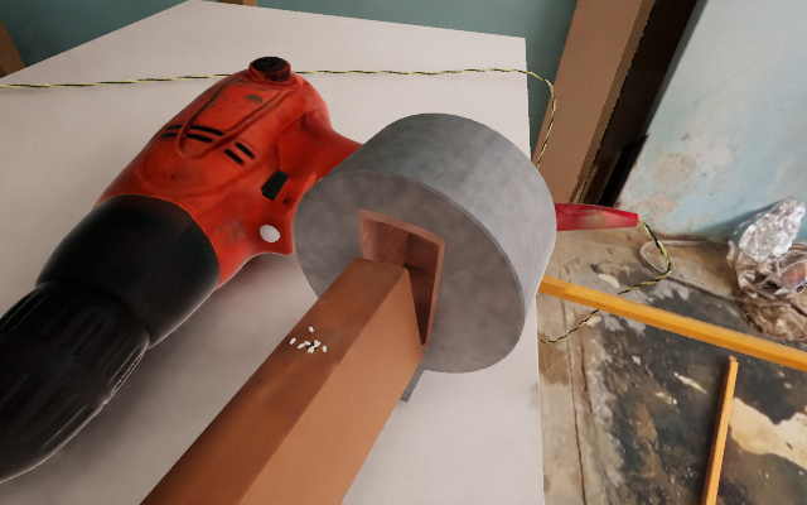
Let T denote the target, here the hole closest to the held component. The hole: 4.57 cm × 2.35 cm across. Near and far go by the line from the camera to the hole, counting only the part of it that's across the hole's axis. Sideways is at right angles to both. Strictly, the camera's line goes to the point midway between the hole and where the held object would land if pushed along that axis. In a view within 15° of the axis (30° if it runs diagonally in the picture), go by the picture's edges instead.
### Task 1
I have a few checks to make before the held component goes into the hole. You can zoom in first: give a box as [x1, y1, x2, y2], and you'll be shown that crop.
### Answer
[120, 95, 530, 505]
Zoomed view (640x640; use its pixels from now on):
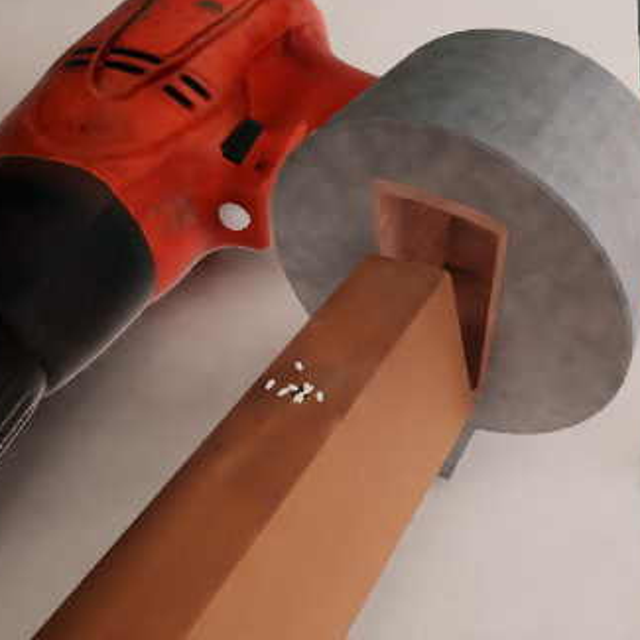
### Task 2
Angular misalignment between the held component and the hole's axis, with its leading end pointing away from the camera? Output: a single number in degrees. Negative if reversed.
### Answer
-1
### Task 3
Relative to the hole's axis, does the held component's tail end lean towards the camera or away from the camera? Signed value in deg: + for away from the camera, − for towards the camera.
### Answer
1
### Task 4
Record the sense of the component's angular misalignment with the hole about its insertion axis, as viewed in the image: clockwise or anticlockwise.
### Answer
anticlockwise
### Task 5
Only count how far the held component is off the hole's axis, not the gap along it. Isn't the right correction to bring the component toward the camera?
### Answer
Yes
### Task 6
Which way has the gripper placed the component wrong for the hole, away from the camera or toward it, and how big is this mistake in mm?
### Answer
Away from the camera, 9.3 mm.
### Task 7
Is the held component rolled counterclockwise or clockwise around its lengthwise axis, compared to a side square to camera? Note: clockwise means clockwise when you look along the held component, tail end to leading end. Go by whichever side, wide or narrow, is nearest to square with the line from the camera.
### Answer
Counterclockwise
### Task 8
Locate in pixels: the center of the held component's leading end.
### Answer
x=422, y=336
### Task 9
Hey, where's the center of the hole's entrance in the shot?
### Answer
x=432, y=298
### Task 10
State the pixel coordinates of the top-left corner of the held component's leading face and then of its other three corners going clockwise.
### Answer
x=365, y=252, x=450, y=270, x=474, y=411, x=401, y=388
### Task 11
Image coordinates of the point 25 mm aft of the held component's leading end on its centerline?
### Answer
x=357, y=431
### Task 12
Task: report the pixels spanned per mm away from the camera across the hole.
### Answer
3.2
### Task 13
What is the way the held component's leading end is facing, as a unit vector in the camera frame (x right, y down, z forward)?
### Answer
[0.45, -0.59, 0.67]
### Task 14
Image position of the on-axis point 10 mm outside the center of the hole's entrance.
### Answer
x=408, y=332
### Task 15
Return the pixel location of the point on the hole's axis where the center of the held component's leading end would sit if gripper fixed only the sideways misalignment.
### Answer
x=427, y=305
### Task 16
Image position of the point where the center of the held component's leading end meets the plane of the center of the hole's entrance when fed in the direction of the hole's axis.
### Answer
x=427, y=329
